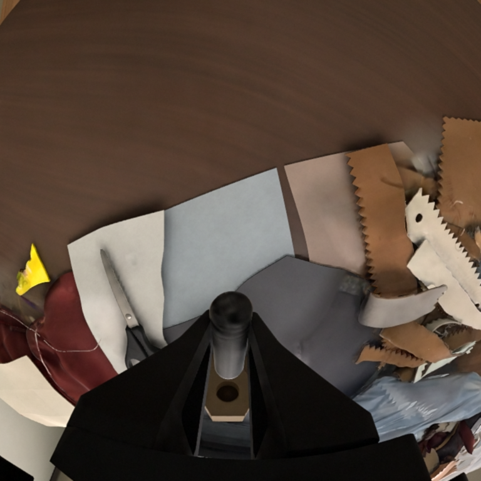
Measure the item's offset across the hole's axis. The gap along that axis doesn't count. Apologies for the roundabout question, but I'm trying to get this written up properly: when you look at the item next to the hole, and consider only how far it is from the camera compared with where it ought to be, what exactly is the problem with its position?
It's too close to the camera
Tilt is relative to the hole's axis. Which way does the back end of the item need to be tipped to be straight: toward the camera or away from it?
The back end needs to be tipped toward the camera.
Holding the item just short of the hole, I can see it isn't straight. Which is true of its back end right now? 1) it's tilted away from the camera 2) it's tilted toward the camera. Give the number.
1
